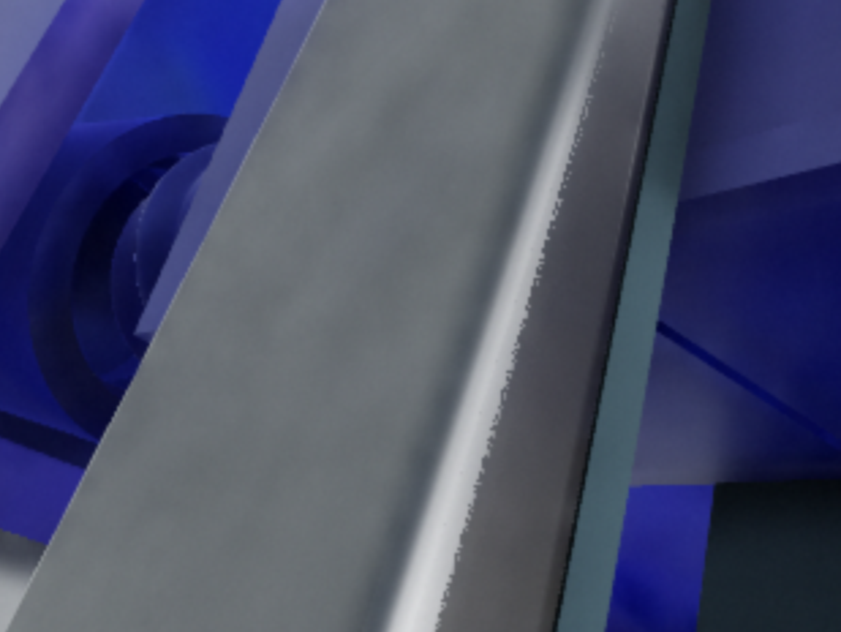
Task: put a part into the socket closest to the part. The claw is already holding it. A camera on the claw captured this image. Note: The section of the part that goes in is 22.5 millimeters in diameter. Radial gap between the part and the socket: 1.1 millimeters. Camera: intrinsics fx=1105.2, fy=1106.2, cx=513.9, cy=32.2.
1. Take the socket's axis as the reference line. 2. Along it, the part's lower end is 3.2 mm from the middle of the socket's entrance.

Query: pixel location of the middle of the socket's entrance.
(196, 281)
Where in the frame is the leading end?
(210, 282)
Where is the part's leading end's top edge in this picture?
(218, 176)
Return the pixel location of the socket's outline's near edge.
(72, 268)
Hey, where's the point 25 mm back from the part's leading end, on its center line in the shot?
(367, 237)
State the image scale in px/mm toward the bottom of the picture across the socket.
10.6
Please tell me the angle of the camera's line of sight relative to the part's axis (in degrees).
30
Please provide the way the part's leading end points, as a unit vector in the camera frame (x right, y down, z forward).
[-0.69, 0.29, 0.67]
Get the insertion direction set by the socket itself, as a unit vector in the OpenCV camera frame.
[-0.72, 0.10, 0.69]
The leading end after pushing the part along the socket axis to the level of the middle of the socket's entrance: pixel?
(193, 280)
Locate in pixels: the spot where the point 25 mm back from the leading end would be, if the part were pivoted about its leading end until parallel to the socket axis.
(377, 299)
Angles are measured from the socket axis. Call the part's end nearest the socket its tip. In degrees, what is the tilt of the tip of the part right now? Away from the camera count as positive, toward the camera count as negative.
+3°
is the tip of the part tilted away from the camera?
yes
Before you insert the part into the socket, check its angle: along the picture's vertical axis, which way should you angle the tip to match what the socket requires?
Up
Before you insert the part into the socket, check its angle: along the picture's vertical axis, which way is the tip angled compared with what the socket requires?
Down
